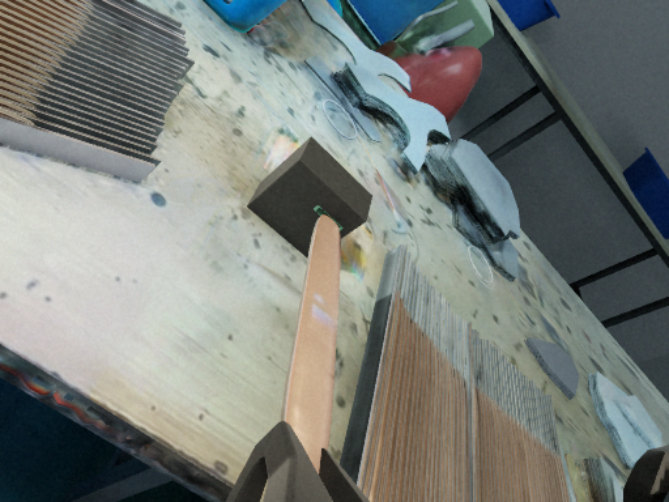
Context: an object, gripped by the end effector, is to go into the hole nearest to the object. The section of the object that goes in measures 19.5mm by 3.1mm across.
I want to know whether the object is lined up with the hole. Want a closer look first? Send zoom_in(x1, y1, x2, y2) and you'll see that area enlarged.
zoom_in(260, 160, 400, 300)
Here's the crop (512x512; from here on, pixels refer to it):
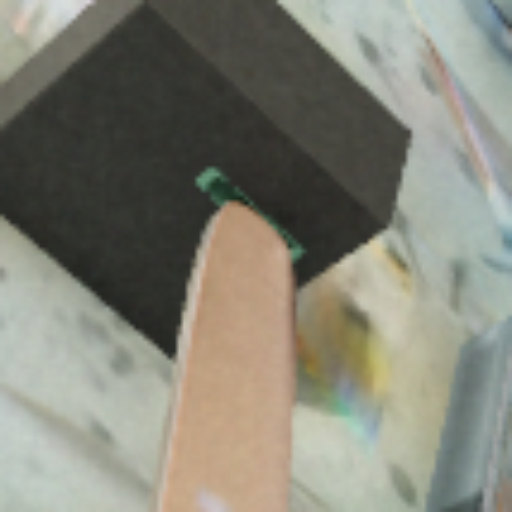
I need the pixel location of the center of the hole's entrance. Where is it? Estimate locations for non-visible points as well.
(250, 216)
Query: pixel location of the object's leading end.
(254, 222)
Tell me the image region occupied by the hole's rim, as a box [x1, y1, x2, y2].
[203, 174, 296, 257]
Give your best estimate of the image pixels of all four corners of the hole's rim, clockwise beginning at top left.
(203, 186), (218, 174), (296, 245), (281, 257)
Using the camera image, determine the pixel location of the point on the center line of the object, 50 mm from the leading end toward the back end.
(240, 354)
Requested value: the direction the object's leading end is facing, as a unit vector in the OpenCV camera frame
[0.04, -0.47, 0.88]
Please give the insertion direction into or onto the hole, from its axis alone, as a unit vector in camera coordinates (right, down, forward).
[0.19, -0.63, 0.75]
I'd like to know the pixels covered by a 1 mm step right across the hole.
5.3
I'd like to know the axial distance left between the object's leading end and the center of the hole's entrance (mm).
6.6 mm
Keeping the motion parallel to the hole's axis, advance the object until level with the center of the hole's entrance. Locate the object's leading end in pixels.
(261, 201)
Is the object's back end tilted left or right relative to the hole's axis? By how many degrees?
right, 5°
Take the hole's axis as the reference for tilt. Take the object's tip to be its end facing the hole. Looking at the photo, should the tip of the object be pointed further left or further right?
It should be pointed further right.
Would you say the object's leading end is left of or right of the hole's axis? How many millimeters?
right, 1.1 mm
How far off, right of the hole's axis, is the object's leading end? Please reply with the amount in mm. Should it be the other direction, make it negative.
+1.1
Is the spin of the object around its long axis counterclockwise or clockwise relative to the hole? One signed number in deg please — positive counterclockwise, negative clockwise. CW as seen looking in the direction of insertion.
+4
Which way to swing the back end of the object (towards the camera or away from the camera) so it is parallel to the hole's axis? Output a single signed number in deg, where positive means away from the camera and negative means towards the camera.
+14
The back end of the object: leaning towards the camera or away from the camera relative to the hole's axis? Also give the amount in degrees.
towards, 14°
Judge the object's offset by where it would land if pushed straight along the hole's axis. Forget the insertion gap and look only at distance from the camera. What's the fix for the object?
Move it away from the camera.
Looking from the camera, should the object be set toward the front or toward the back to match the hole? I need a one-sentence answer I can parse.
It should be set toward the back.
